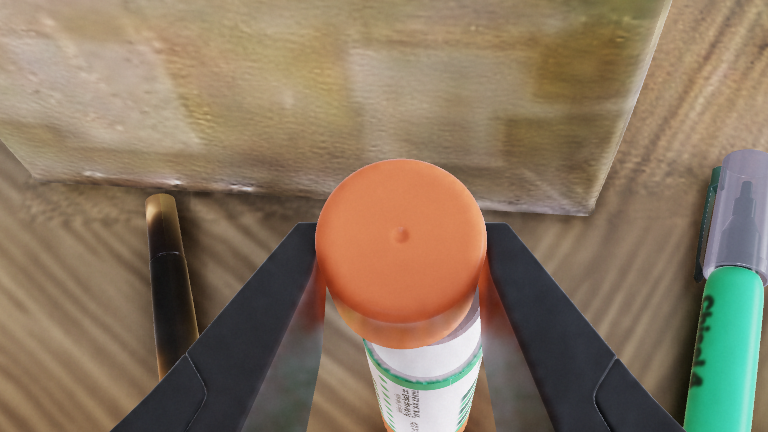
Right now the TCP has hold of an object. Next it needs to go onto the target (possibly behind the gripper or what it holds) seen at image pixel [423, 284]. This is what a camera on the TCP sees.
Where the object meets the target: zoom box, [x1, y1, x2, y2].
[220, 102, 550, 432]
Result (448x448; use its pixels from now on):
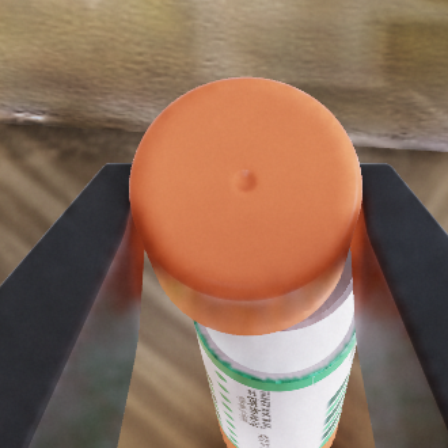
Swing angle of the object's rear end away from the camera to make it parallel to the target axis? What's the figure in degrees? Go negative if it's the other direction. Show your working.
Lower end at (248, 236)
20 mm back along its center line: (245, 189)
If it were straight, that would be at (242, 166)
The difference has a component of 22.5 px toward the camera
At about 8.05 px/mm, that's 22.5 / 8.05 = 2.8 mm
Its rear end leans asin(2.8 / 20) = 8° that way, so its lower end points away from the camera
=> 8
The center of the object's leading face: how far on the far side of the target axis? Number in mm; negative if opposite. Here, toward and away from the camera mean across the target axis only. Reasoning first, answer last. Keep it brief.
Lower end at (248, 236), target at (276, 248)
Gap along the axis ≈ 3.0 mm
Pushed straight on, it lands at (248, 245)
Its miss has a component of 3.8 px away from the camera
Scale that way ≈ 7.02 px/mm
Offset = 3.8 / 7.02 = 0.5 mm
=> 0.5
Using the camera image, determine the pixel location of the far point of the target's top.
(272, 170)
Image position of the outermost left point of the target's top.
(189, 251)
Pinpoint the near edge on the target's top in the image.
(280, 332)
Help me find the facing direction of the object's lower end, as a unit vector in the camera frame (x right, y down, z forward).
[0.04, 0.34, 0.94]
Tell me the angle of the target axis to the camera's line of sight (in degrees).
22°
